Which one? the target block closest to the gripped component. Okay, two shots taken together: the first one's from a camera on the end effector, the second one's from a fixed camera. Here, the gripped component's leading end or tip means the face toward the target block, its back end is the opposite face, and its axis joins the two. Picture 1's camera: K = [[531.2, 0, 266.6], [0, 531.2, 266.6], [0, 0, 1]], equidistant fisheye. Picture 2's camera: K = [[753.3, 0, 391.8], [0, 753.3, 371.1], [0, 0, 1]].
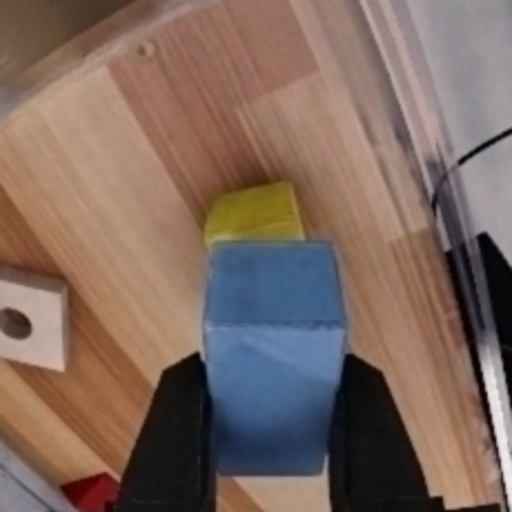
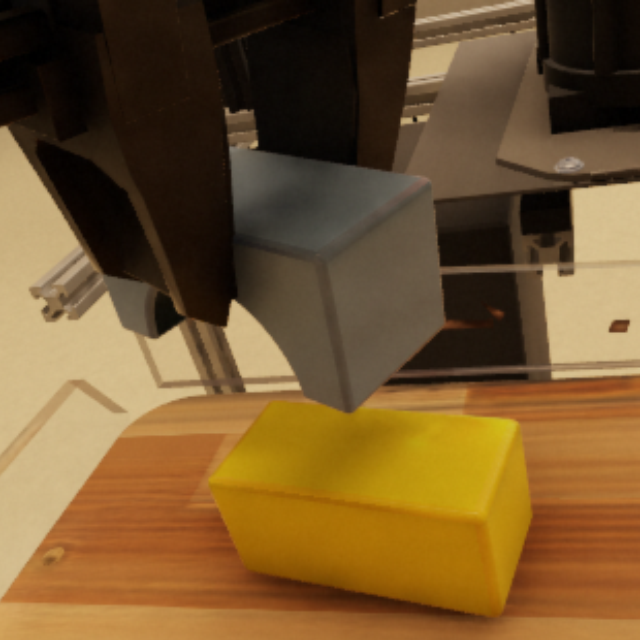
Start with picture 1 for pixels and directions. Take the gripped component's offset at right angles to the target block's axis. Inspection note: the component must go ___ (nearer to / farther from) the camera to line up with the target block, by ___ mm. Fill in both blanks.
Farther from, 13 mm

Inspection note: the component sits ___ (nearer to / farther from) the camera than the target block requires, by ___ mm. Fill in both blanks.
Nearer to, 13 mm

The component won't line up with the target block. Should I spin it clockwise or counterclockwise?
Spin it 14° counterclockwise.

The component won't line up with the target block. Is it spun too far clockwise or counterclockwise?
It's spun 14° too far clockwise.

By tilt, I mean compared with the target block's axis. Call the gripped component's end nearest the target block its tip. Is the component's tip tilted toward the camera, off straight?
Yes.
